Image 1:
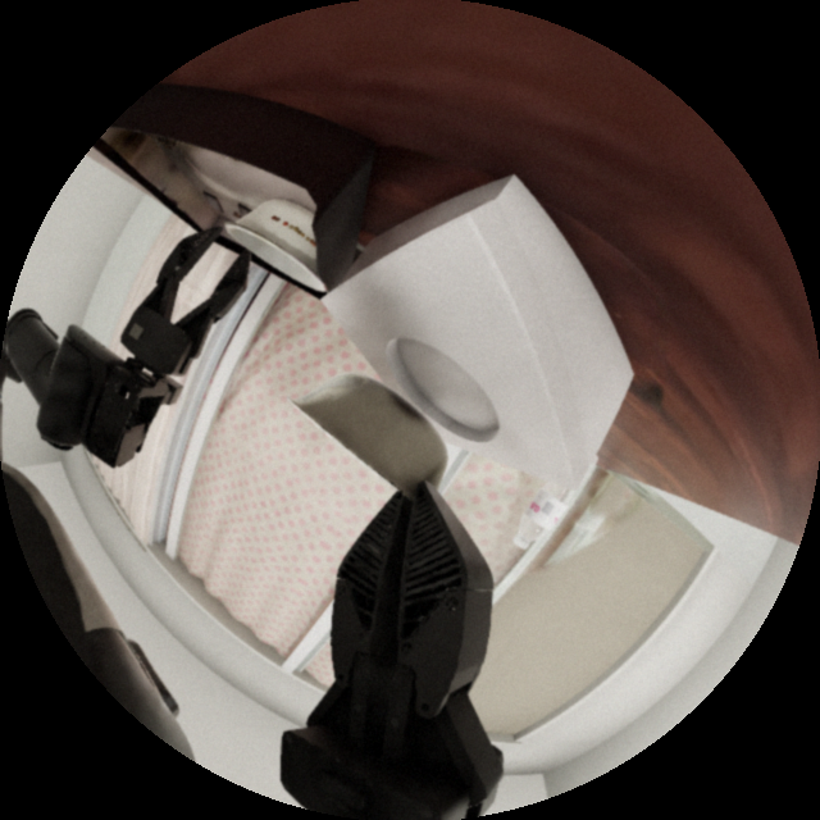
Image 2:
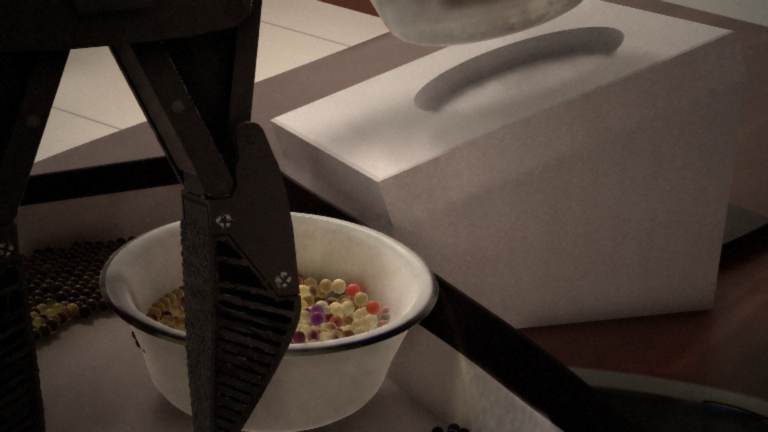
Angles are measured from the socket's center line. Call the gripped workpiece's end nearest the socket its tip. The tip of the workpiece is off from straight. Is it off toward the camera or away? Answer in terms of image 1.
toward
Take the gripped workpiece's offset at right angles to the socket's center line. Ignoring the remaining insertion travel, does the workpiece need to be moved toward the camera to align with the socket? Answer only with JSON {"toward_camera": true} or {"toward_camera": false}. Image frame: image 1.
{"toward_camera": true}
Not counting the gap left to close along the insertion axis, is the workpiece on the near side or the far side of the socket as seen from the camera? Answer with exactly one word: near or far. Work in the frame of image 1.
far
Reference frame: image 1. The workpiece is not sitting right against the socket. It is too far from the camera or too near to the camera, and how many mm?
Too far from the camera, by 6.5 mm.
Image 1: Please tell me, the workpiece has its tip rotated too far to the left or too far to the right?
Too far to the left.
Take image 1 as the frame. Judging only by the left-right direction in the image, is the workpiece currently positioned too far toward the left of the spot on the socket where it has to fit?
Yes
